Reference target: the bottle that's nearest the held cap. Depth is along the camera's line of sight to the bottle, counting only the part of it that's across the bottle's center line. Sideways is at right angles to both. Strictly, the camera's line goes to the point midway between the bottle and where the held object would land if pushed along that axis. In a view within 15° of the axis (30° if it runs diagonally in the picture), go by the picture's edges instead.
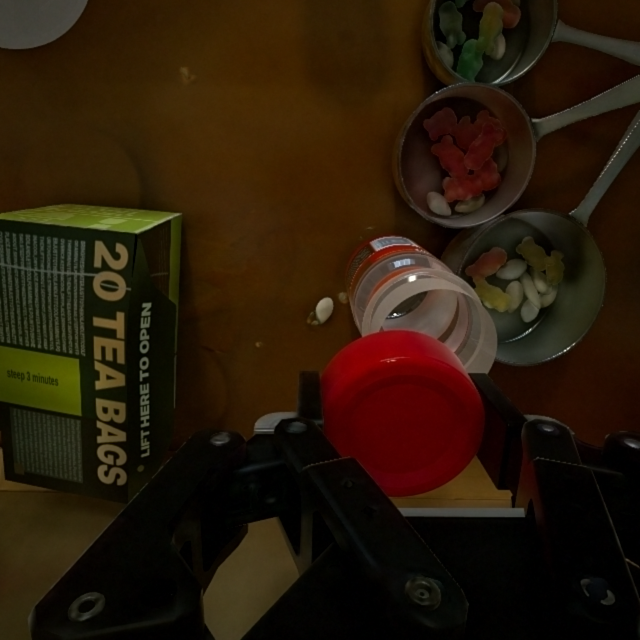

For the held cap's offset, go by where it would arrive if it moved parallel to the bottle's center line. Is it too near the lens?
No
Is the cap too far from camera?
Yes
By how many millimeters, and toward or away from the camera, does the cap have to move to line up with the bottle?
2.7 mm toward the camera.
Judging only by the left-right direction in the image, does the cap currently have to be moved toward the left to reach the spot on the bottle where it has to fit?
No
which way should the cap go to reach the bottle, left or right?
right
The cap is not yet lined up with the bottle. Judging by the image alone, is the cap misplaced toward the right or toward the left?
Toward the left
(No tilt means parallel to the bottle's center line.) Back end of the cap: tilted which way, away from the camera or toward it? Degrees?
Away from the camera, 4°
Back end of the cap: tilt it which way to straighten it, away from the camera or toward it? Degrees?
Toward the camera, 4°
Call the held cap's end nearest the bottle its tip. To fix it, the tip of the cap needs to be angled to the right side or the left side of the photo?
It needs to be angled to the left side.
